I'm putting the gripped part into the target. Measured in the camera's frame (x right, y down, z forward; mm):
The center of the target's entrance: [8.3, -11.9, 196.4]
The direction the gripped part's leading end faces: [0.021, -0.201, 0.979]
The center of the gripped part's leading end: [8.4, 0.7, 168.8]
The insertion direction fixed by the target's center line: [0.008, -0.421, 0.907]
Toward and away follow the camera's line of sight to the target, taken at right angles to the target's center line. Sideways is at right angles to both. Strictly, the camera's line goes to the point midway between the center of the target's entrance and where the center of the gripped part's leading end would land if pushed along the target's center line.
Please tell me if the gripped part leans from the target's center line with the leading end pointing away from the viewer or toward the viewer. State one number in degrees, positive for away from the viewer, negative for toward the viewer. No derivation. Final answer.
13
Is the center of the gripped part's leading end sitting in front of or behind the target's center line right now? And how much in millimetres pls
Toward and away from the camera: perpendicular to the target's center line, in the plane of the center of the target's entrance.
0.1 mm in front
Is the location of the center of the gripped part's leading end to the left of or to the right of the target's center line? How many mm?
0.4 mm right
